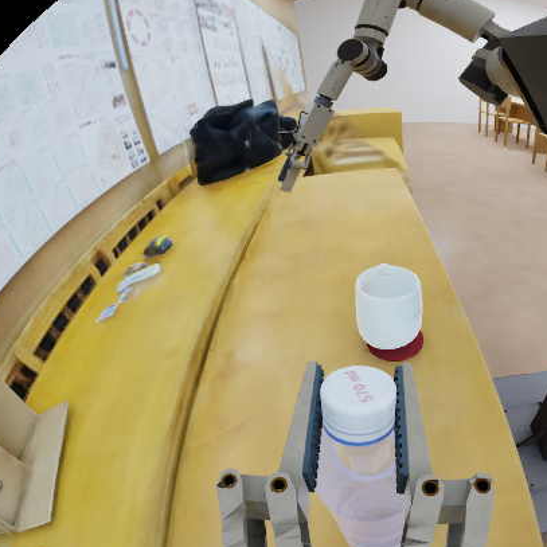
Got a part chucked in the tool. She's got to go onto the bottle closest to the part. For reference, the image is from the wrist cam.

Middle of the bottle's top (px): (361, 433)
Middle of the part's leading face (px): (359, 420)
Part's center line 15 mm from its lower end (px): (358, 396)
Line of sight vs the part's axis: 47°
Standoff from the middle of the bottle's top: 5.9 mm
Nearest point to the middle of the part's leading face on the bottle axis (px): (359, 427)
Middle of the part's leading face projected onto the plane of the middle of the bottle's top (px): (360, 427)

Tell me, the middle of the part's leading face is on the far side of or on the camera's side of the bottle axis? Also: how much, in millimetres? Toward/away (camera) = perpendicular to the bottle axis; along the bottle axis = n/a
Far side, 3.6 mm

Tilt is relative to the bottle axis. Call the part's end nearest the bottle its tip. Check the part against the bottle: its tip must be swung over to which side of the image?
Right

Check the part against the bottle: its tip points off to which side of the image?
Left

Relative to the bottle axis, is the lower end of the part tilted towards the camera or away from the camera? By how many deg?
Towards, 14°

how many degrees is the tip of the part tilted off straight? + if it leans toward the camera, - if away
+14°
